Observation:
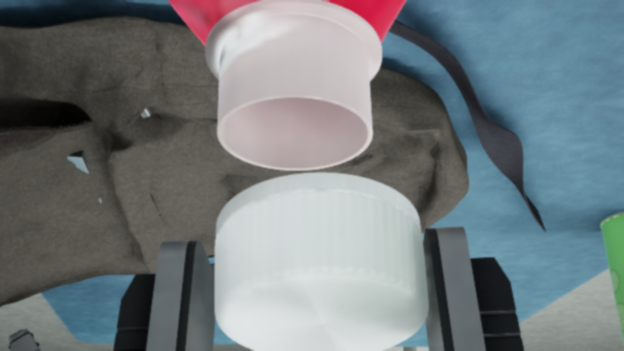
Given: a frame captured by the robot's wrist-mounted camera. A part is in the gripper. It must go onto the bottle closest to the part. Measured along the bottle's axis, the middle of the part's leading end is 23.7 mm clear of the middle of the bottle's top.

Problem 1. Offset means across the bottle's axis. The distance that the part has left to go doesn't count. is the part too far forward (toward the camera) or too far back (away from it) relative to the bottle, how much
too far forward, 4.6 mm

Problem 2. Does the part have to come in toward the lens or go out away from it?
out

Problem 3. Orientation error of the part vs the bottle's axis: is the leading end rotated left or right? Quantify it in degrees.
left, 1 deg

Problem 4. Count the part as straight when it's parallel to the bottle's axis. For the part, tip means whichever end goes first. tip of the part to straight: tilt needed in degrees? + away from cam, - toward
-10°

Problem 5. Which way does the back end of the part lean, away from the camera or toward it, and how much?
Toward the camera, 10 degrees.

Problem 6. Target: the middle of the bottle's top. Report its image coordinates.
(295, 137)

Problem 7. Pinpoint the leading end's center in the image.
(318, 230)

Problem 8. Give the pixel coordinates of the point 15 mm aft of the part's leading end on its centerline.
(320, 299)

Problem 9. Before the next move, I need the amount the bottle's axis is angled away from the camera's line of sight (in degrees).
62 deg

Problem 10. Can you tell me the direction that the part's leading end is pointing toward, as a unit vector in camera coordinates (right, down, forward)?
[-0.02, -0.82, 0.58]

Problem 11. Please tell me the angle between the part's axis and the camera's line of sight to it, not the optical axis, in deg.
59 deg

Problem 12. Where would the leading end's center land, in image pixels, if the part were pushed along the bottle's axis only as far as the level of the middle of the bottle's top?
(316, 127)

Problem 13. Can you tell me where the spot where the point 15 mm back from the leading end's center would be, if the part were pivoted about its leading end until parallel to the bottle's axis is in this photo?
(319, 304)
